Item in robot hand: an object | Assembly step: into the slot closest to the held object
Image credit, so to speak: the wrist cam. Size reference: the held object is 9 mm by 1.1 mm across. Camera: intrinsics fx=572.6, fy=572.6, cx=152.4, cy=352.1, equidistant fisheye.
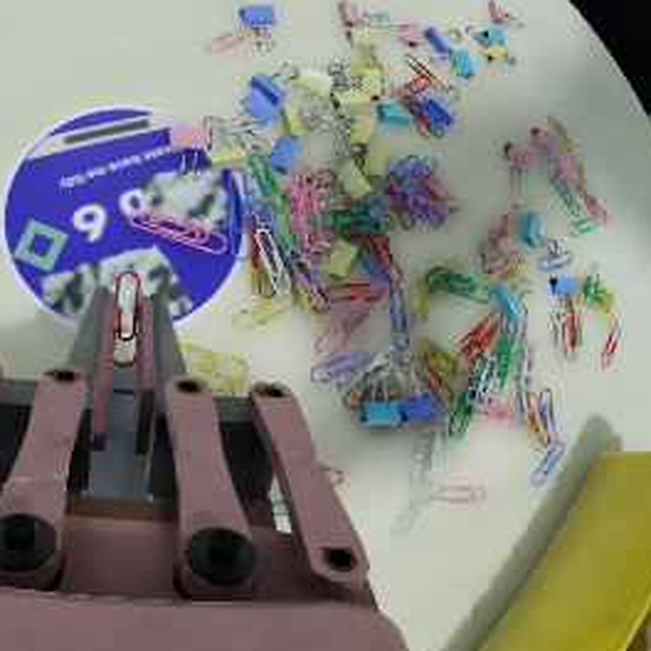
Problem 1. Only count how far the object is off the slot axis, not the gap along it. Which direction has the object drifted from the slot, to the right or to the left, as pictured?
It has drifted to the left.

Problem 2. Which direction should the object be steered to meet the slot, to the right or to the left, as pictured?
It should be steered to the right.

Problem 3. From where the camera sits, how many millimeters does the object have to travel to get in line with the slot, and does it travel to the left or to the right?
3 mm, to the right
